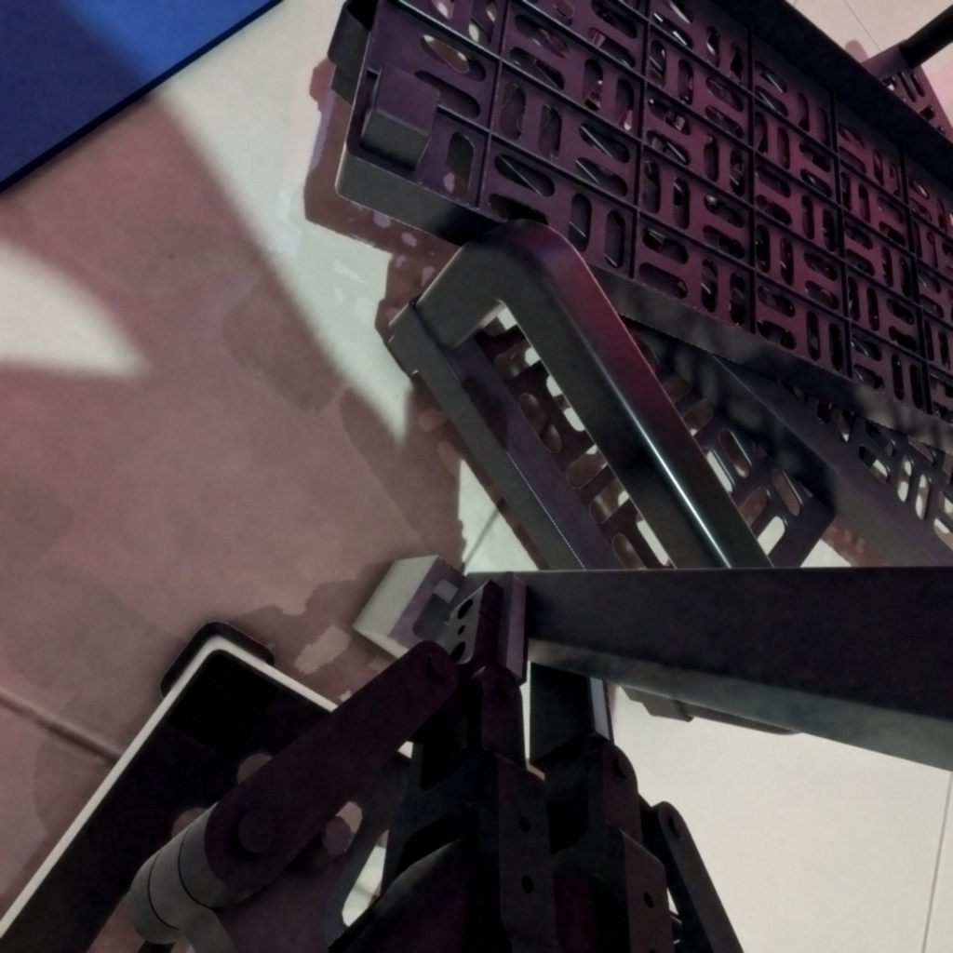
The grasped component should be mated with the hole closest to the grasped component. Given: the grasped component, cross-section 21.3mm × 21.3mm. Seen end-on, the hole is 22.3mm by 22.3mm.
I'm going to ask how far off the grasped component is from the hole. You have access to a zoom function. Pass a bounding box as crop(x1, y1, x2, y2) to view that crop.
crop(360, 500, 610, 750)
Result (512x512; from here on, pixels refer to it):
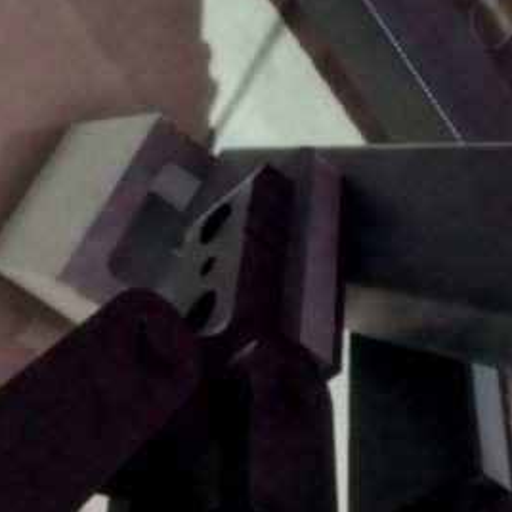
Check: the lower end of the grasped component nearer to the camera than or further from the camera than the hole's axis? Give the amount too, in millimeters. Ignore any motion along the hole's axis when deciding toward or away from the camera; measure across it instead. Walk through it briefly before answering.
Leading end at (239, 225), hole at (184, 246)
Gap along the axis ≈ 2.3 mm
Pushed straight in, it lands at (233, 224)
Its miss has a component of 46.5 px further from the camera
Scale that way ≈ 5.09 px/mm
Offset = 46.5 / 5.09 = 9.1 mm
So: 9.1 mm further
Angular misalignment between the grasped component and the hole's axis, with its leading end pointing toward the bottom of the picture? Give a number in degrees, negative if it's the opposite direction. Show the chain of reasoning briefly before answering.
Leading end at (239, 225)
50 mm back along its center line: (392, 244)
If it were straight, that would be at (395, 238)
The difference has a component of 6.8 px toward the bottom of the picture
At about 7.27 px/mm, that's 6.8 / 7.27 = 0.9 mm
Its tail end leans asin(0.9 / 50) = 1° that way, so its leading end points toward the top of the picture
So: -1
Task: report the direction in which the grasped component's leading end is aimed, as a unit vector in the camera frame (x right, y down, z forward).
[-0.43, 0.15, 0.89]
